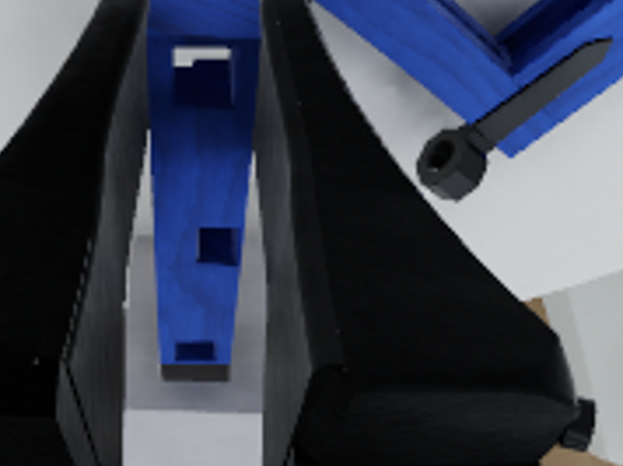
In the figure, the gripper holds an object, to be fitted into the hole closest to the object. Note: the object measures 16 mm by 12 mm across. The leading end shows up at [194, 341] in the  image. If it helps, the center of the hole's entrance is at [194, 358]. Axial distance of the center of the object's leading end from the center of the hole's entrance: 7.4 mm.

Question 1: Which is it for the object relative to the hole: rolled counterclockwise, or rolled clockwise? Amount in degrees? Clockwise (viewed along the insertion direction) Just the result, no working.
counterclockwise, 3°
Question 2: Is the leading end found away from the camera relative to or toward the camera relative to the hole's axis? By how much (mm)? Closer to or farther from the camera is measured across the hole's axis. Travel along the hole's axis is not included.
toward, 0.6 mm
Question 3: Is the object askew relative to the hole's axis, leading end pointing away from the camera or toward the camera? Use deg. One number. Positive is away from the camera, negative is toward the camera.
6
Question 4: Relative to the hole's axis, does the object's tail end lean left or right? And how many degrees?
0°
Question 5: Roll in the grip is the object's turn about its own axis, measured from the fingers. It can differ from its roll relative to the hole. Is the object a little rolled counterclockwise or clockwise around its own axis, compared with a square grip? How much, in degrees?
counterclockwise, 2°
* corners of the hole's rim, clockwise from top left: [159, 335], [230, 337], [230, 382], [156, 380]
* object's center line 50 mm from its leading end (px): [198, 200]
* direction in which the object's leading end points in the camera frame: [-0.04, 0.53, 0.85]
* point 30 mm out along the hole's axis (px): [195, 275]
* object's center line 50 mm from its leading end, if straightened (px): [197, 180]
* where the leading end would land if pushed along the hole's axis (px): [194, 360]
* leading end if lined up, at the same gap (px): [194, 339]
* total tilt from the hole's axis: 6°
